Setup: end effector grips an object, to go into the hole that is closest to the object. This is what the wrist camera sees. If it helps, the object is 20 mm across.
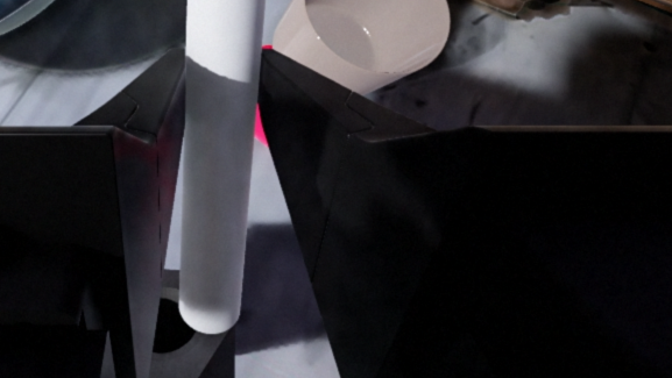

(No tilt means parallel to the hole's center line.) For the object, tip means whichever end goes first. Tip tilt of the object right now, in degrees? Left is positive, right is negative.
+3.3°

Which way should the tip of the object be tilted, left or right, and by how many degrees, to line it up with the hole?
Right, 3.3 degrees

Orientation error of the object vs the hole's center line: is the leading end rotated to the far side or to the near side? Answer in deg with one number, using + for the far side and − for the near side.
0.4

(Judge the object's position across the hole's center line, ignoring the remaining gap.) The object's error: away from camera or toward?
Away from the camera.

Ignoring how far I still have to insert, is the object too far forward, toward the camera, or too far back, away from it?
It's too far back.
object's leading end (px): [209, 305]
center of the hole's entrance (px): [163, 317]
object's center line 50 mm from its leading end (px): [216, 170]
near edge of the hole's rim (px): [162, 353]
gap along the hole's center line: 1.6 mm
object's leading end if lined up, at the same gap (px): [163, 313]
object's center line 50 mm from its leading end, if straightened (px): [206, 170]
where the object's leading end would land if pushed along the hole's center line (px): [209, 309]
